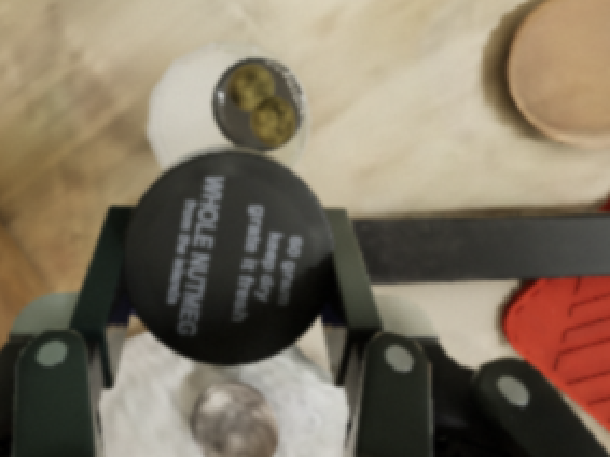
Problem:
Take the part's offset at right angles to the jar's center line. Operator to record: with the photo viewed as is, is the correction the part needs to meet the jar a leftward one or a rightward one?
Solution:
Leftward
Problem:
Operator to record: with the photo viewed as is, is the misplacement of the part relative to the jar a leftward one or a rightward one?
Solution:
Rightward
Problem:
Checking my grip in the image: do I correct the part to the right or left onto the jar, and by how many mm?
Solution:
Left, 2.5 mm
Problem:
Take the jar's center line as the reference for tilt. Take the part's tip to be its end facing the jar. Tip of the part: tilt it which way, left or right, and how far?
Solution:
11.9° to the right
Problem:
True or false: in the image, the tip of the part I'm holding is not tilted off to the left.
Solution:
False
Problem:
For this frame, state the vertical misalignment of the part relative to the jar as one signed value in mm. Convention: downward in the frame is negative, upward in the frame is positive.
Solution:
-29.9 mm
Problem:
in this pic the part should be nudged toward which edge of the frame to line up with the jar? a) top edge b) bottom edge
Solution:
a
